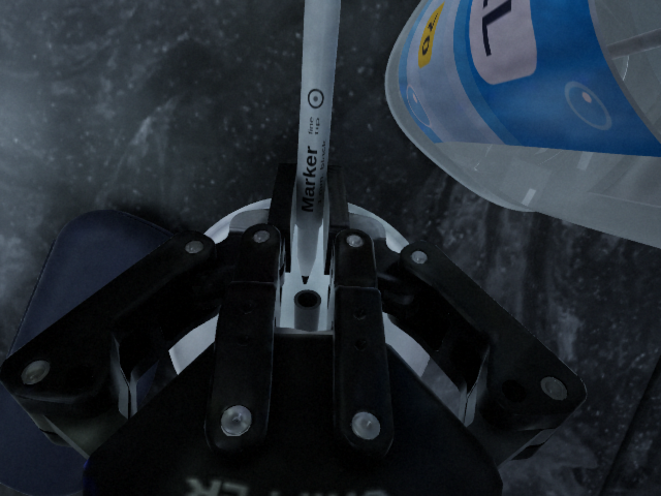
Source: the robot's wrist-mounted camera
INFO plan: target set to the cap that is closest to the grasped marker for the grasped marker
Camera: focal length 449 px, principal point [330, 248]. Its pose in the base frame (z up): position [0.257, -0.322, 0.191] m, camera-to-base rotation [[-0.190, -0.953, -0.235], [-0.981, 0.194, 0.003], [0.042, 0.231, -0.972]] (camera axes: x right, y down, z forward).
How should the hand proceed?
Move the grasped marker 1.6 mm to the right and 1.6 mm further from the camera. Then slide it straight in.

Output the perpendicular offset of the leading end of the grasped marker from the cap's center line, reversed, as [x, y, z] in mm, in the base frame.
[0.3, -1.8, -1.4]

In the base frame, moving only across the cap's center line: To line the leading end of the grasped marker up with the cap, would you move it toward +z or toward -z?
-z

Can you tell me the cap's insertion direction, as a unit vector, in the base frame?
[-0.86, 0.22, -0.46]

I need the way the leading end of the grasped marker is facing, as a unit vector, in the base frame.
[-0.86, 0.23, -0.46]
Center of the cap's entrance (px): [307, 299]
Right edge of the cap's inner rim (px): [317, 300]
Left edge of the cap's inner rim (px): [297, 299]
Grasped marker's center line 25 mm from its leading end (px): [307, 241]
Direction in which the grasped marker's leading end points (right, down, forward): [-0.08, 0.75, 0.65]
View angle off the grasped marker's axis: 44°
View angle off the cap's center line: 42°
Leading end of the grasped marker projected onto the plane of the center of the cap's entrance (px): [304, 302]
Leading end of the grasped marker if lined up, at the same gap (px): [308, 281]
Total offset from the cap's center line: 2.2 mm
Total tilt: 1°
